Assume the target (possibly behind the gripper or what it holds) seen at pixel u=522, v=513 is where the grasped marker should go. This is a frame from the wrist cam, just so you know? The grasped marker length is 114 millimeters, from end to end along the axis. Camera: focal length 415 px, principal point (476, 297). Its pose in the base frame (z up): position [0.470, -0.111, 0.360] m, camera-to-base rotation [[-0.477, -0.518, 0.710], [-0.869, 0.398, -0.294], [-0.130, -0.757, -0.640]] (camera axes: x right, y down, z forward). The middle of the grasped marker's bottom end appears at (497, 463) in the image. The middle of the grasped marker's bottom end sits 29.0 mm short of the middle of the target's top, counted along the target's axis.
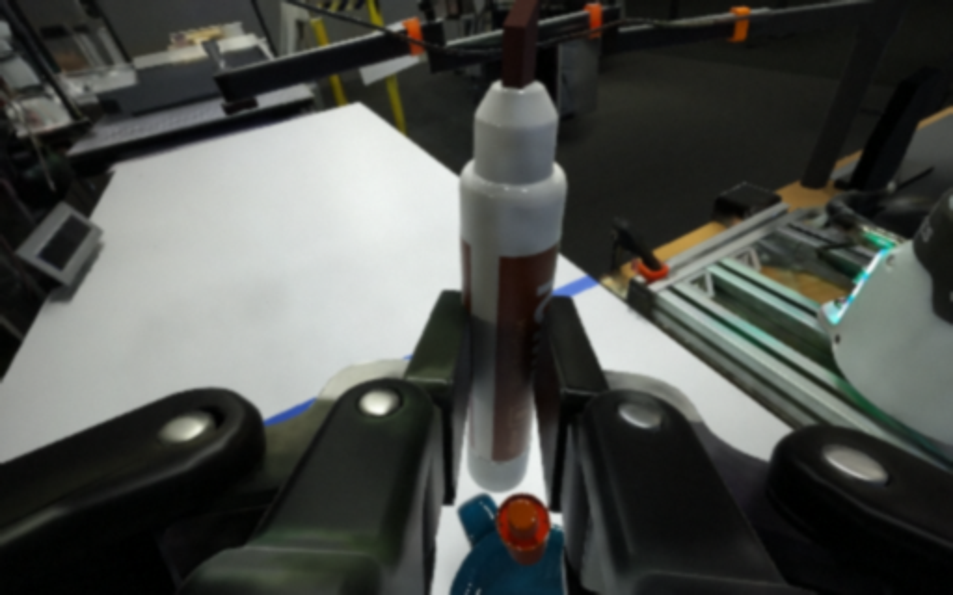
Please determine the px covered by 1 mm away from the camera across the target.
3.1
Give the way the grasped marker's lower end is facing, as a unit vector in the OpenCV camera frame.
[0.00, 0.76, 0.65]
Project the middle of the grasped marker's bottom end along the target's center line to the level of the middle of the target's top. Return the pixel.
(505, 505)
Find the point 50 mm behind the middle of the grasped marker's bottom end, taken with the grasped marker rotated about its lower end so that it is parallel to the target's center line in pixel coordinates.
(475, 350)
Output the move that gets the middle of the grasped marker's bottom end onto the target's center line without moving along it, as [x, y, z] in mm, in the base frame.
[-5.3, -3.3, 0.0]
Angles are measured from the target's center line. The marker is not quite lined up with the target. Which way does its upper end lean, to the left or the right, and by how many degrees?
To the right, 7°
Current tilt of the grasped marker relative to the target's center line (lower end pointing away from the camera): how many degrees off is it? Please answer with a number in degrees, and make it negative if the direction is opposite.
1
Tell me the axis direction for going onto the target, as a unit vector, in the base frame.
[0.00, 0.00, -1.00]
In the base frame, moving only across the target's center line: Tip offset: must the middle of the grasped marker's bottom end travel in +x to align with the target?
No
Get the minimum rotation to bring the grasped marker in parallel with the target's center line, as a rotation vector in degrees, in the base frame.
[-6, 4, 0]
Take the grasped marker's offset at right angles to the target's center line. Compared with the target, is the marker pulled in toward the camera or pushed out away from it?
Pushed out
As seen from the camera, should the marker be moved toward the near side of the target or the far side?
near
